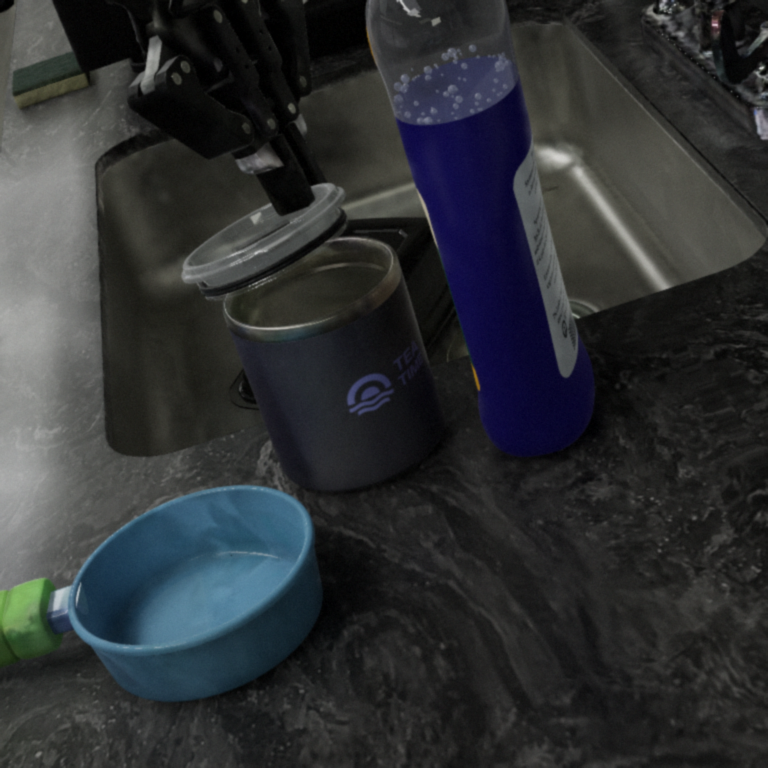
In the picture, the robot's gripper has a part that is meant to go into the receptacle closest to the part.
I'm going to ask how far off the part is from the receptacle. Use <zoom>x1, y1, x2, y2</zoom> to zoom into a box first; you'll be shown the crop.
<zoom>70, 80, 460, 470</zoom>
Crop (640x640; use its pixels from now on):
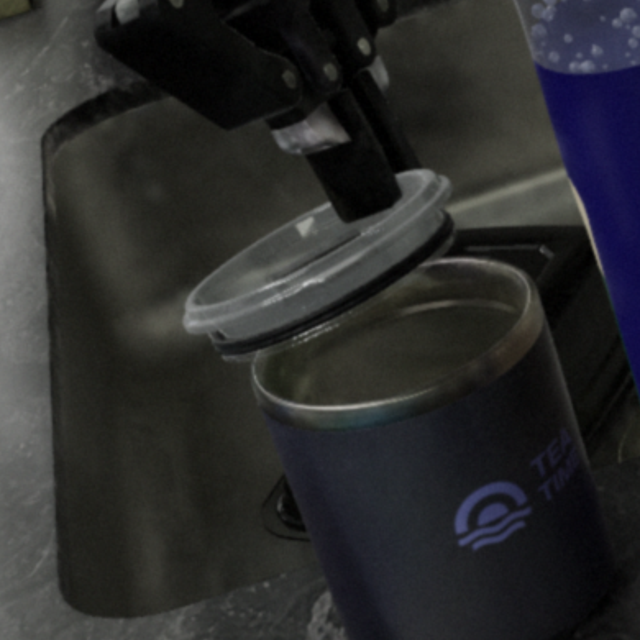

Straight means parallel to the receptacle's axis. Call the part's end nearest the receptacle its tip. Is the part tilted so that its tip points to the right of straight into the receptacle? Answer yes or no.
yes

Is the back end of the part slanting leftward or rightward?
It slants leftward.

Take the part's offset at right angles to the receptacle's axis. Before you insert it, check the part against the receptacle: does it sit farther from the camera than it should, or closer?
Closer

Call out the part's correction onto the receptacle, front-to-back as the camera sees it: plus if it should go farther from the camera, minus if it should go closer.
+3.1 mm

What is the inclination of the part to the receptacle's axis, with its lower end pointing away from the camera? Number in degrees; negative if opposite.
-13

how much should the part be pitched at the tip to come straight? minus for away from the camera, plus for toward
-13°

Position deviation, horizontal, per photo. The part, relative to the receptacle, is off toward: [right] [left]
Left

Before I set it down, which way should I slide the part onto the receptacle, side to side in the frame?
Right

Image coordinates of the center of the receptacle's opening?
(392, 329)

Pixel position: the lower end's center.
(339, 294)

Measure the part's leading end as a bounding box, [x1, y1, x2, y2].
[223, 228, 457, 363]

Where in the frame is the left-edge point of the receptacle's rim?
(259, 374)

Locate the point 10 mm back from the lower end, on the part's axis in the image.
(323, 265)

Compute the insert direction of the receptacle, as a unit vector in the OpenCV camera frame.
[0.27, 0.83, 0.49]

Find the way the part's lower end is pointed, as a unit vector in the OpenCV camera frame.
[0.46, 0.84, 0.29]

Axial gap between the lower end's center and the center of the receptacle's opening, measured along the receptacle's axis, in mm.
17.5 mm

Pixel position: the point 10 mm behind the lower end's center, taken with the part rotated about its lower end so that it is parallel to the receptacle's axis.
(329, 265)

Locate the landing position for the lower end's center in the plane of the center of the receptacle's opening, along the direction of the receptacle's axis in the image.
(357, 345)

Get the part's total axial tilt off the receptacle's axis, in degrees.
16°
